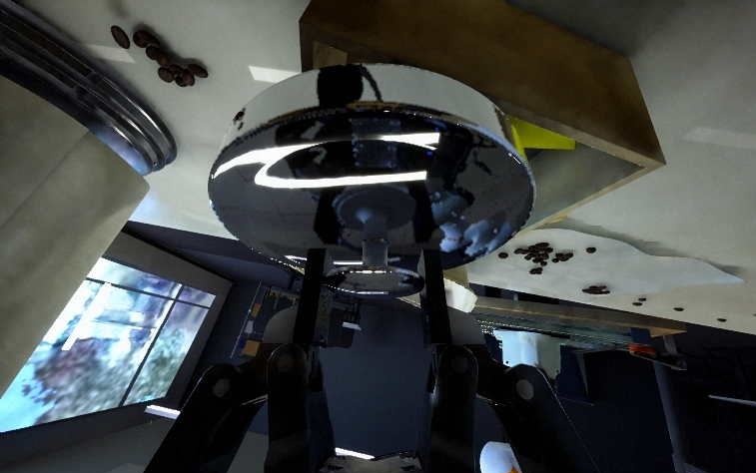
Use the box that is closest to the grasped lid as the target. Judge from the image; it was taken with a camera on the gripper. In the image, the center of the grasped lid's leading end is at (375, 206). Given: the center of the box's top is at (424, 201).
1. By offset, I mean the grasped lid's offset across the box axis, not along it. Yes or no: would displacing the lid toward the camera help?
No
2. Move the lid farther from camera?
Yes
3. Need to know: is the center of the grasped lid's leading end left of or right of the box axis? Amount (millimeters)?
24 mm left
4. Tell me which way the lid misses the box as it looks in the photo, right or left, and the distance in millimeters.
Left, 24 millimeters
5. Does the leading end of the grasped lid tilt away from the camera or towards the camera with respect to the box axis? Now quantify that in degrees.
3° away
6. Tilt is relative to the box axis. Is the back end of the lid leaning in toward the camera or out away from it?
toward
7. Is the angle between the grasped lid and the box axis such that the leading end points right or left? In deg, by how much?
11° left
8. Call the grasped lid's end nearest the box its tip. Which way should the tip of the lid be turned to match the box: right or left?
Right
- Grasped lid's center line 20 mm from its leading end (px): (374, 243)
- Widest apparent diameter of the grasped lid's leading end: 304 px
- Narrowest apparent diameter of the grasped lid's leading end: 194 px
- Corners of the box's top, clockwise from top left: (294, 15), (669, 163), (466, 263), (309, 219)
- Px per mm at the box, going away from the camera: 1.0
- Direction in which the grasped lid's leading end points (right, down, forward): [0.00, -0.90, 0.44]
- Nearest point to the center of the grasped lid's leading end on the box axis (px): (420, 228)
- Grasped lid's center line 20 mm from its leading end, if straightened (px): (366, 243)
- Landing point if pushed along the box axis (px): (381, 178)
